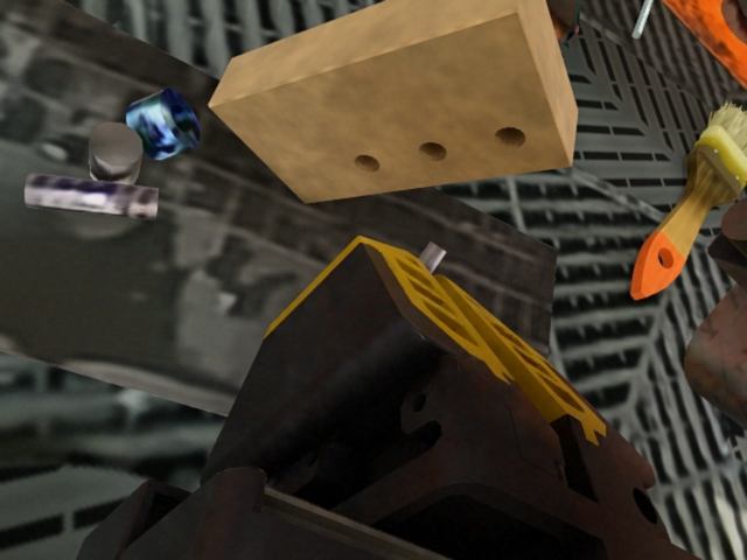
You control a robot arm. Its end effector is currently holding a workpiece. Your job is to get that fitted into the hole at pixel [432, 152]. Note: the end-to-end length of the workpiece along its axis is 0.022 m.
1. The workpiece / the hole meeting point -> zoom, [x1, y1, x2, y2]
[350, 110, 520, 280]
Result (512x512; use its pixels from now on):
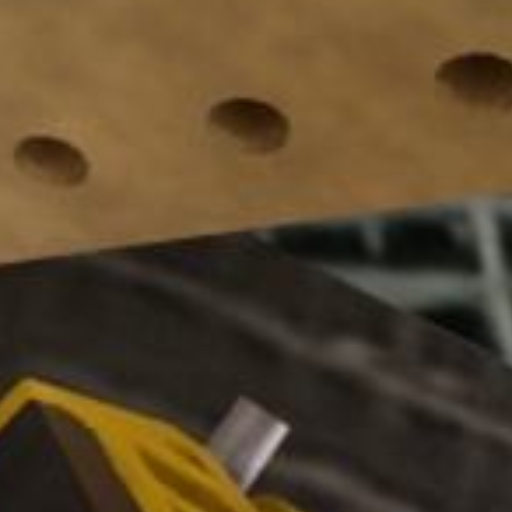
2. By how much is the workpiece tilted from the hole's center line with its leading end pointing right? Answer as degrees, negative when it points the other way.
21
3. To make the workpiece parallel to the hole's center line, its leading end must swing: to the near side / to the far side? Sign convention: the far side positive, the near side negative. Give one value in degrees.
28
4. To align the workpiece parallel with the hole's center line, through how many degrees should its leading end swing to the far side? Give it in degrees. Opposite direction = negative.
28
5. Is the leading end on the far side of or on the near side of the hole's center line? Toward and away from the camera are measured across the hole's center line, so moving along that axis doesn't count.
far side
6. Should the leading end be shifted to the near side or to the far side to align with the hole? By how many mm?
near side, 8 mm
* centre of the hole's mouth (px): (247, 127)
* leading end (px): (265, 412)
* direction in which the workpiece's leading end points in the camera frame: [0.56, -0.83, -0.08]
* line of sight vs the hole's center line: 51°
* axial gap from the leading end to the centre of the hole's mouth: 24 mm
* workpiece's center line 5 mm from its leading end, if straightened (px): (254, 460)
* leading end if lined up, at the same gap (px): (192, 344)
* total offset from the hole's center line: 11 mm
